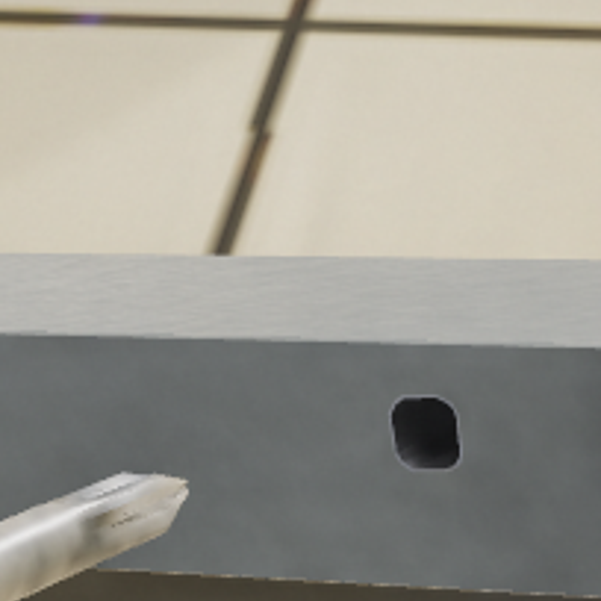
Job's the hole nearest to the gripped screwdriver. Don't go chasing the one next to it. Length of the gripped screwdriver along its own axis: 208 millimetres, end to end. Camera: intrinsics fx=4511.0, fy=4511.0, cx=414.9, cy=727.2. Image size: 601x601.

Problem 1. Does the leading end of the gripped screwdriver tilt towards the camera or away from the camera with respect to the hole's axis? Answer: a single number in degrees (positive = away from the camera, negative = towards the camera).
0.7
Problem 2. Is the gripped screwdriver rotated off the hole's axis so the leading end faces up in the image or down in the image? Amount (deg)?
0.8° down
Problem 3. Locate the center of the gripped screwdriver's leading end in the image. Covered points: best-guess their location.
(181,486)
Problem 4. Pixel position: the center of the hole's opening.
(426,433)
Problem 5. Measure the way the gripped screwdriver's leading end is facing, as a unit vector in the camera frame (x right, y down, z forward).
[0.51, -0.29, 0.81]
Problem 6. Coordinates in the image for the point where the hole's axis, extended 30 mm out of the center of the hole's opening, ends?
(220,535)
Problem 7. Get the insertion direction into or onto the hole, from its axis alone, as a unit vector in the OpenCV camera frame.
[0.52, -0.31, 0.80]
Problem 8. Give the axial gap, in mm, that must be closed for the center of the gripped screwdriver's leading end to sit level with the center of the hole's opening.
31.7 mm
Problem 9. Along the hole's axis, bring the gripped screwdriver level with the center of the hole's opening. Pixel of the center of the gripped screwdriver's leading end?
(401,382)
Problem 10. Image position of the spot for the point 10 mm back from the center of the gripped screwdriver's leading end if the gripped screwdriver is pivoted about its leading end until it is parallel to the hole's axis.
(104,523)
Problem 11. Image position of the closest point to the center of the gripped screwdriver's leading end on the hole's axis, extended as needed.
(208,541)
